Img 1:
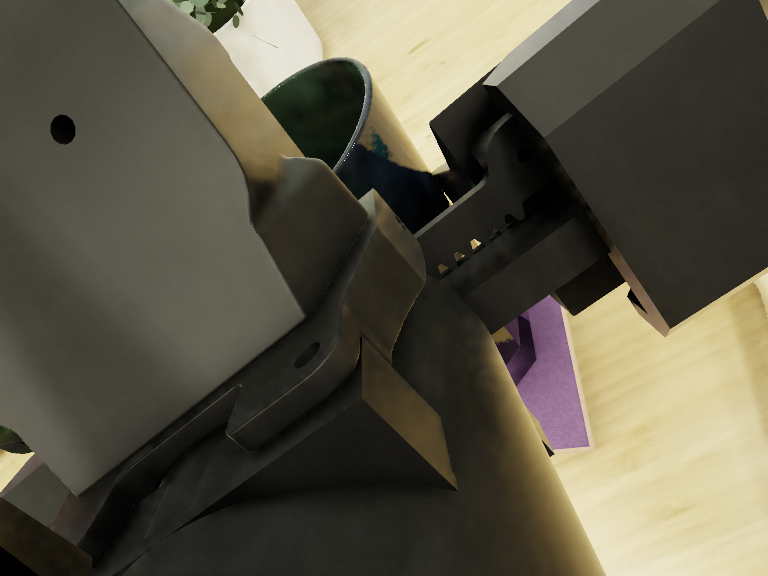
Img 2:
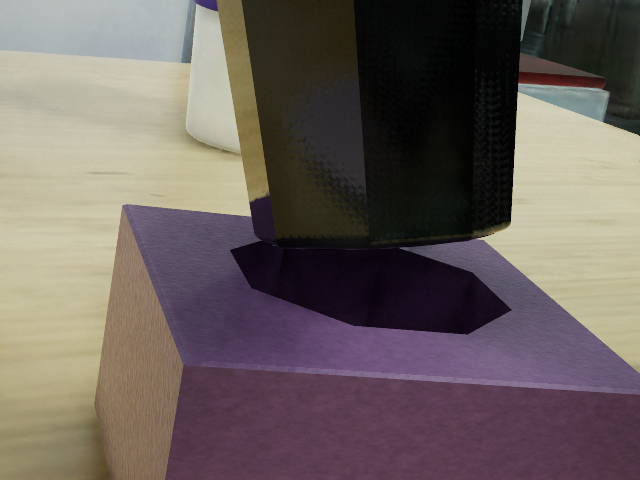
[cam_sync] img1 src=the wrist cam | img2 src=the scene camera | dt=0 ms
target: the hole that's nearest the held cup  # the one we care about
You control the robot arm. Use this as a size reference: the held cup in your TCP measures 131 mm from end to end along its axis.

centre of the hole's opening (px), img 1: [472, 345]
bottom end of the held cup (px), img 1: [468, 340]
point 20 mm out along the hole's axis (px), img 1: [461, 335]
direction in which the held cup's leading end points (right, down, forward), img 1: [0.57, 0.48, 0.67]
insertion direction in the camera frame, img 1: [0.41, 0.32, 0.85]
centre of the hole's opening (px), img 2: [369, 279]
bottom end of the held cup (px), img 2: [381, 235]
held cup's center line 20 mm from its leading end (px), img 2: [376, 139]
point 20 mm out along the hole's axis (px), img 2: [387, 189]
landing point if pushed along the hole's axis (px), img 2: [372, 280]
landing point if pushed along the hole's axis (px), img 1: [473, 345]

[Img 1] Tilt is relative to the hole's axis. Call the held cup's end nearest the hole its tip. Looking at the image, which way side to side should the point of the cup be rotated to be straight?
Left

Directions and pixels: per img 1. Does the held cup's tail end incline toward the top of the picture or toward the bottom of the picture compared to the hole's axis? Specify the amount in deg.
13 degrees up

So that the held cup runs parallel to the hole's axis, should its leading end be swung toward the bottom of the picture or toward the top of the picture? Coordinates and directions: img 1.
up
